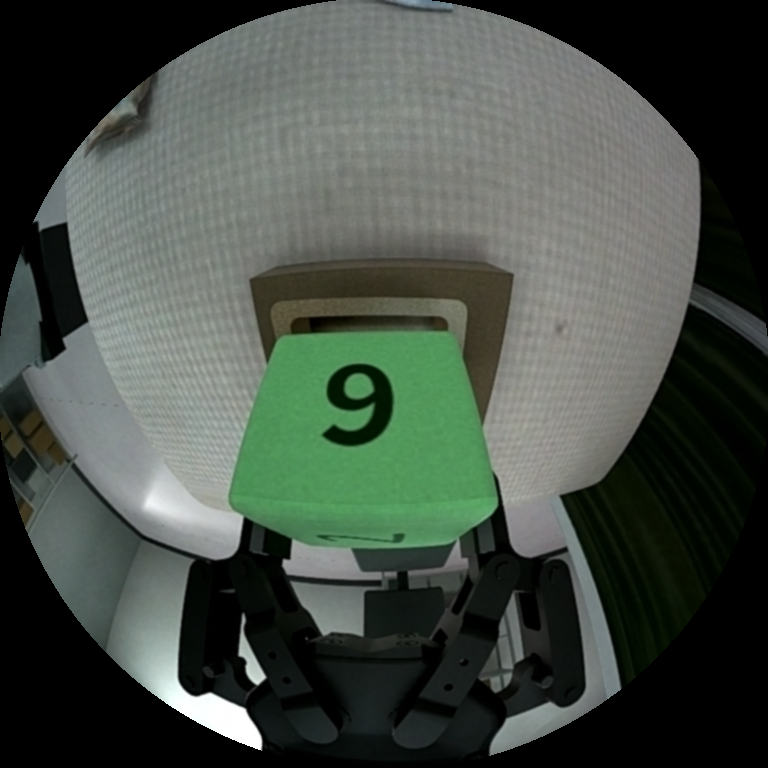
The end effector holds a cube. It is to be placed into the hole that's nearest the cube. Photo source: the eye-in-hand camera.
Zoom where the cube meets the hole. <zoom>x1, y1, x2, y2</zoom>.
<zoom>150, 170, 580, 600</zoom>
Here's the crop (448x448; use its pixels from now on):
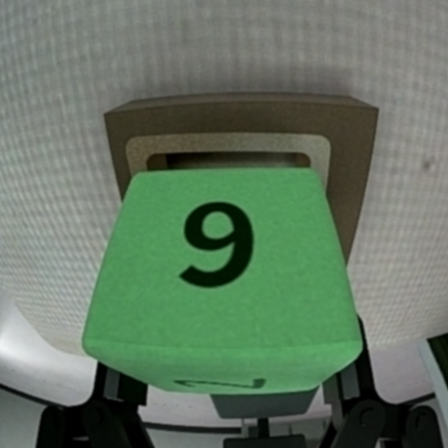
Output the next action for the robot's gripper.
Swing the cube's tail end 16° toward the camera, pivoting on its leading end. Move the cube 5.5 mm away from the camera. Then push it straight in.
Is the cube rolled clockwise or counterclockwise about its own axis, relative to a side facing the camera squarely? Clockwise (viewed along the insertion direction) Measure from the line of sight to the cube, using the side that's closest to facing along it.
counterclockwise
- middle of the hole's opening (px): [231, 220]
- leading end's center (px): [230, 225]
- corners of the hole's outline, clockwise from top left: [145, 154], [314, 149], [299, 272], [170, 274]
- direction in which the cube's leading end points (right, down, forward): [-0.02, -0.76, 0.65]
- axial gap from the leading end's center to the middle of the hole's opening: 12.0 mm
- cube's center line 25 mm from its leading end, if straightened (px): [229, 260]
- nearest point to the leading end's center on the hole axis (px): [231, 234]
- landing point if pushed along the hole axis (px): [231, 211]
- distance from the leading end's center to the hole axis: 5.5 mm
